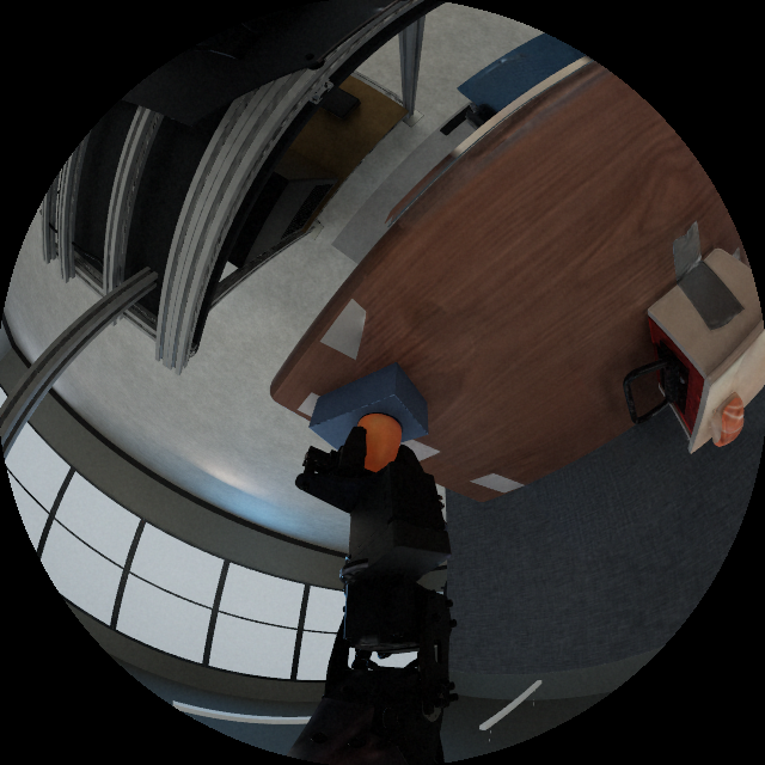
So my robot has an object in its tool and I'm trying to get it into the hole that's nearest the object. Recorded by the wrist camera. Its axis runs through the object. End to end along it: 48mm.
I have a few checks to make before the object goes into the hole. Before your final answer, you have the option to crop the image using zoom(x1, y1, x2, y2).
zoom(310, 380, 430, 500)
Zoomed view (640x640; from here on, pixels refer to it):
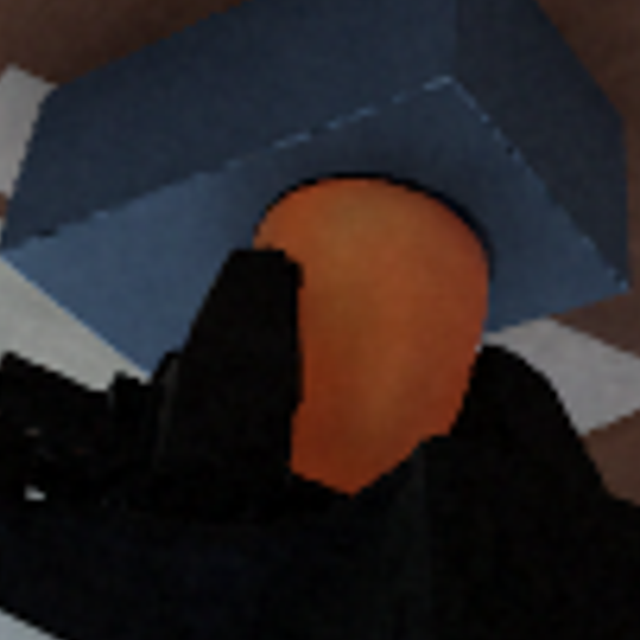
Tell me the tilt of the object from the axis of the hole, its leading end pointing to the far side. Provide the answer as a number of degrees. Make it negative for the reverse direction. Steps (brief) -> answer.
Leading end at (369, 261)
30 mm back along its center line: (349, 423)
If it were straight, that would be at (351, 433)
The difference has a component of 9.1 px to the near side
At about 3.59 px/mm, that's 9.1 / 3.59 = 2.5 mm
Its rear end leans asin(2.5 / 30) = 5° that way, so its leading end points to the far side
Answer: +5
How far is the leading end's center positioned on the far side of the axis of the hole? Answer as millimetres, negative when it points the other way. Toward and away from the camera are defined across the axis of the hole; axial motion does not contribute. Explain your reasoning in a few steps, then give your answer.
Leading end at (369, 261), hole at (374, 253)
Gap along the axis ≈ 4.7 mm
Pushed straight in, it lands at (372, 236)
Its miss has a component of 16.7 px to the near side
Scale that way ≈ 3.94 px/mm
Offset = 16.7 / 3.94 = 4.2 mm
Answer: -4.2
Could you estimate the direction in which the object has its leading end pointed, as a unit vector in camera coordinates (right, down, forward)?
[0.08, -0.62, 0.78]
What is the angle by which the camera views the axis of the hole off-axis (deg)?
53 degrees
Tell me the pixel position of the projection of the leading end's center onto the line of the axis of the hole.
(371, 277)
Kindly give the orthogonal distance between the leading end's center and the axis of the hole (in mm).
4.3 mm
